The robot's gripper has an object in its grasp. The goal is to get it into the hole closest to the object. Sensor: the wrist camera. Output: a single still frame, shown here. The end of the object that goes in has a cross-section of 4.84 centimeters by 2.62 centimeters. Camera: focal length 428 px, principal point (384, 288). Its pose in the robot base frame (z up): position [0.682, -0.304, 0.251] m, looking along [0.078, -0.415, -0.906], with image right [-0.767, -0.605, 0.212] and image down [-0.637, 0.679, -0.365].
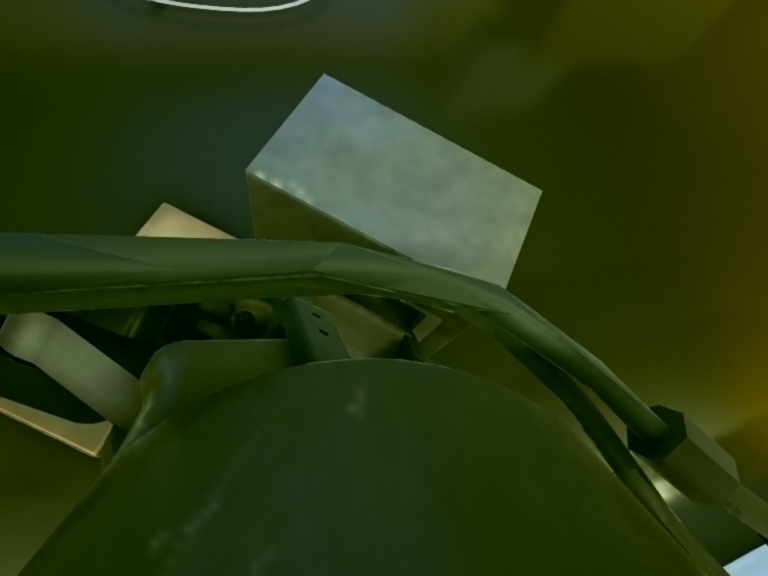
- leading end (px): (355, 311)
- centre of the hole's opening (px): (362, 297)
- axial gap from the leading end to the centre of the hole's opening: 10.3 mm
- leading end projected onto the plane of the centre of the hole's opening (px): (366, 291)
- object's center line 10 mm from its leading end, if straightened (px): (344, 332)
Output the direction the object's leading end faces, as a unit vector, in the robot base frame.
[0.23, -0.97, 0.05]
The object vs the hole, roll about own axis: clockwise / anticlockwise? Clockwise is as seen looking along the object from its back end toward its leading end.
clockwise
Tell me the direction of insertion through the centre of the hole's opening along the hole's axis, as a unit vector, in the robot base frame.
[0.22, -0.98, 0.00]
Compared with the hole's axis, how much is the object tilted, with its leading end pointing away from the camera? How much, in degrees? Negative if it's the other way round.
-3
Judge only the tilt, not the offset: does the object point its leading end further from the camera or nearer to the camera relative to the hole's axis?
nearer
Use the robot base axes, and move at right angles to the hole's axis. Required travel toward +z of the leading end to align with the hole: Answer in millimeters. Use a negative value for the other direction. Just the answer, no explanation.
-7.8
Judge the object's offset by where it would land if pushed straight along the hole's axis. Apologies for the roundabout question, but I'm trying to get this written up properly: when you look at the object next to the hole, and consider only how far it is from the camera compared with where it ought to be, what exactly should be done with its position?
Move it farther from the camera
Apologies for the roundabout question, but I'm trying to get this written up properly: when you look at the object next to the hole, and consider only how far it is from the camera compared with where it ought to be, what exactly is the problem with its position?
It's too close to the camera
